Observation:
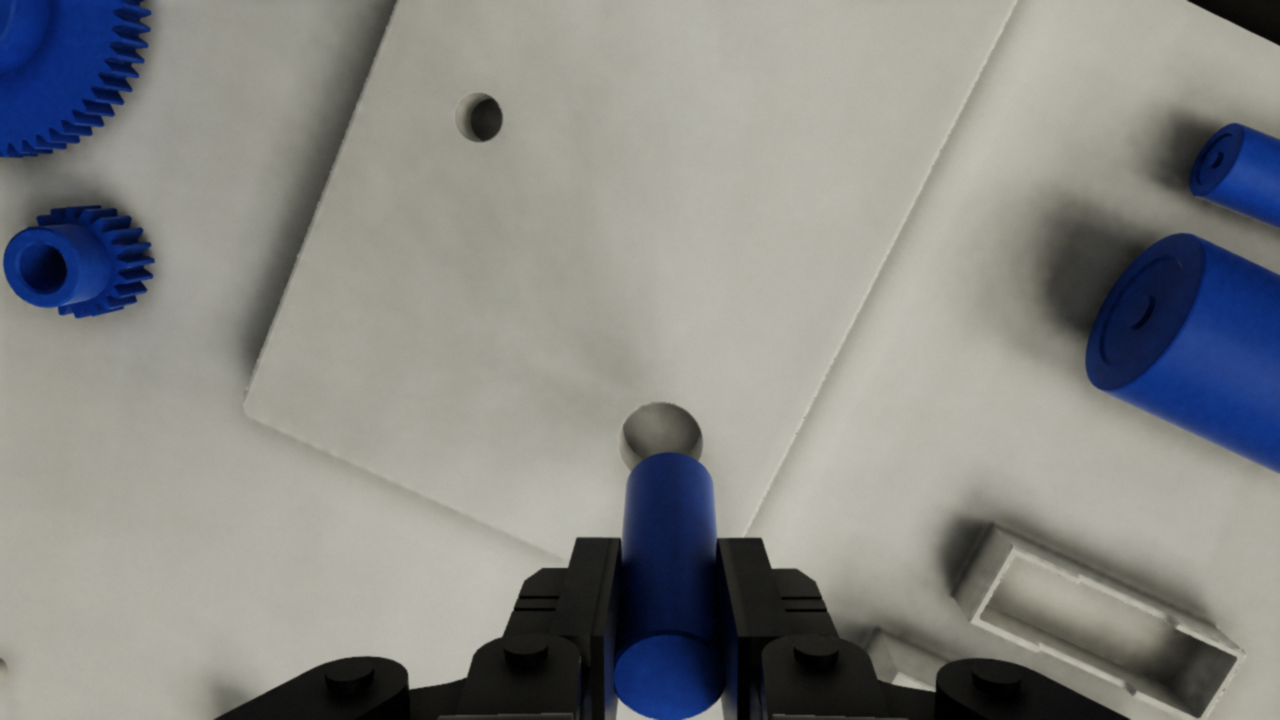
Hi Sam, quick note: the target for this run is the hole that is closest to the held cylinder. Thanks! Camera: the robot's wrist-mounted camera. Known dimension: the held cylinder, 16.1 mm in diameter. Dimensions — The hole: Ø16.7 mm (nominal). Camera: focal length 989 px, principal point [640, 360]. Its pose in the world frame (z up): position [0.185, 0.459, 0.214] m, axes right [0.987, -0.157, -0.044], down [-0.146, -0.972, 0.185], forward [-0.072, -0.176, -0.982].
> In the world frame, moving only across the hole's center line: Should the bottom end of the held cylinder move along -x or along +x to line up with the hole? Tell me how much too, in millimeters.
-x, 2 mm
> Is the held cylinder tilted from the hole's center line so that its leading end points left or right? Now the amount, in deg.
Left, 1.5°
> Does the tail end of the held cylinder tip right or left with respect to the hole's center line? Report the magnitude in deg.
Right, 1.5°
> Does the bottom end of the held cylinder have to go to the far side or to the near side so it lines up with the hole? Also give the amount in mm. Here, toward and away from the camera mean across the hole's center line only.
Near side, 3 mm
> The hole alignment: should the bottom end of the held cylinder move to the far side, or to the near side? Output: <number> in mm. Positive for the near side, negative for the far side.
3
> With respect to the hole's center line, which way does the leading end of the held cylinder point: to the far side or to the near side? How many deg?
Near side, 13.5°
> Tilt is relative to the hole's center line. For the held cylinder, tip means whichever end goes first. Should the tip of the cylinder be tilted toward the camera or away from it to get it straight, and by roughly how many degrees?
Away from the camera, 13.5°
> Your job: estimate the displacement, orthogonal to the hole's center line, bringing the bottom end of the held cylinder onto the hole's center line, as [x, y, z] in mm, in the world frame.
[-1.7, 3.7, 0.0]
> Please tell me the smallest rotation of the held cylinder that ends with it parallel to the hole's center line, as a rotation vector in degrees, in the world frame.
[-14, 1, 0]
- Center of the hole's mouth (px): [660, 442]
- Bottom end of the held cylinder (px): [669, 489]
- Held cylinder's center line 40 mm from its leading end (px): [668, 634]
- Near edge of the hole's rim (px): [663, 402]
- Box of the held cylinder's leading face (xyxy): [626, 451, 713, 526]
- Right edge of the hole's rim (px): [702, 445]
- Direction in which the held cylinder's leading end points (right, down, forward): [0.03, -0.41, 0.91]
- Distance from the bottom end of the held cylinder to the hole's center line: 4 mm
